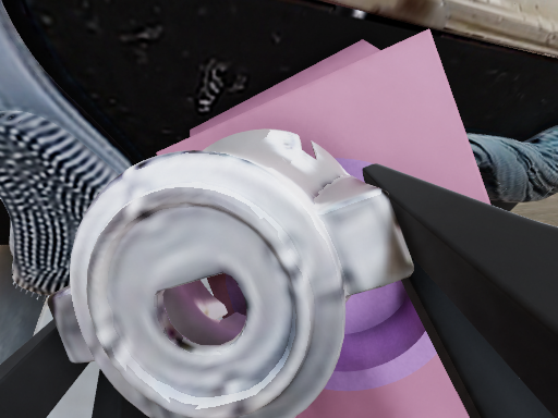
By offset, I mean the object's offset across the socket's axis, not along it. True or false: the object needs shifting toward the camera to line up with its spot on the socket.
False
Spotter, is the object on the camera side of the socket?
Yes
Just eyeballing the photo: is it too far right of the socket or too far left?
It's too far left.
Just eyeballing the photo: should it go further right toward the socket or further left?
It should go further right.
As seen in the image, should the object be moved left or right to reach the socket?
Right
